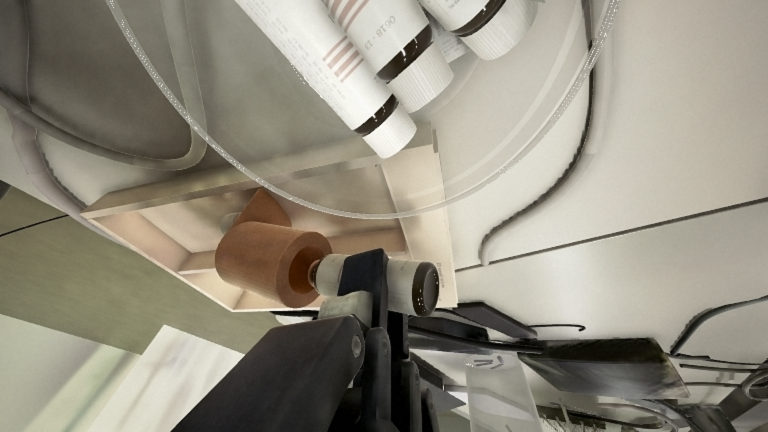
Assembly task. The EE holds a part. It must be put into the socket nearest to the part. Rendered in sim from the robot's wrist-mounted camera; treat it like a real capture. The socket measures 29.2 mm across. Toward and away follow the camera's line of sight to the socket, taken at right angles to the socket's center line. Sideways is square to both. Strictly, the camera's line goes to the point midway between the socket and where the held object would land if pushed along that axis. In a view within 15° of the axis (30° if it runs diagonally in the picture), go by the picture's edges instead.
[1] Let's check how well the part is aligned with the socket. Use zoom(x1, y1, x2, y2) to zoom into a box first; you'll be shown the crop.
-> zoom(280, 150, 550, 420)
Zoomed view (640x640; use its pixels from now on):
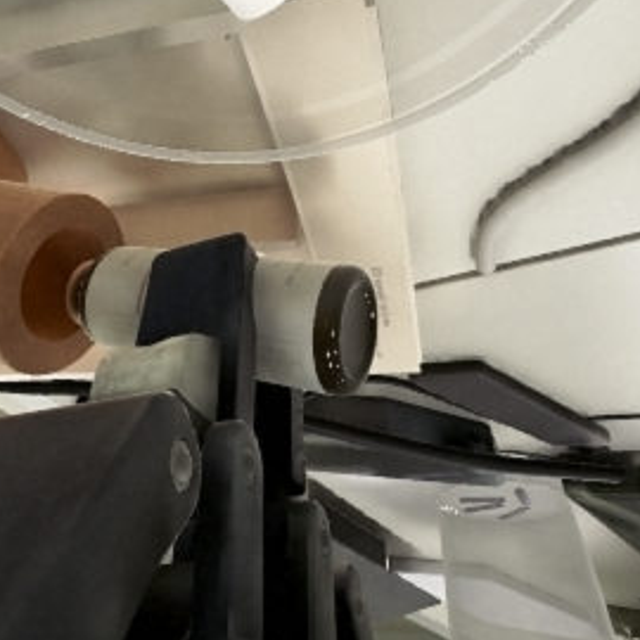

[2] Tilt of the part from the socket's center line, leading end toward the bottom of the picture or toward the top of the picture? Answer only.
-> Down

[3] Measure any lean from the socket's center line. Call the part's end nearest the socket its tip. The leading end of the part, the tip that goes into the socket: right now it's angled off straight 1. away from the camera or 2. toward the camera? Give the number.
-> 1

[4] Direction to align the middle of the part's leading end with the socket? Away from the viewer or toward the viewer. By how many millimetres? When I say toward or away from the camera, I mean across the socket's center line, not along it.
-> Toward, 0.9 mm

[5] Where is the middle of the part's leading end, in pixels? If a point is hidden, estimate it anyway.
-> (91, 292)

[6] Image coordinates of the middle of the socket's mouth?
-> (67, 283)

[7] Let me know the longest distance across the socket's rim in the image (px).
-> 121 px

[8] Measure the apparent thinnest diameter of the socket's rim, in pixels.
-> 80 px

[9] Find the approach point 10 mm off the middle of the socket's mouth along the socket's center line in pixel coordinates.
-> (97, 291)

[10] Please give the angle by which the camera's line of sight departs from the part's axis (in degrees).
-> 44°

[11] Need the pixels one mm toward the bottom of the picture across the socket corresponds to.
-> 4.1

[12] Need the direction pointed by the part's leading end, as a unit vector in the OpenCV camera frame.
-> [-0.85, 0.02, 0.53]

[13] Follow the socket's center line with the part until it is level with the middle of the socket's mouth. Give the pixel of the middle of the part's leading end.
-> (68, 286)
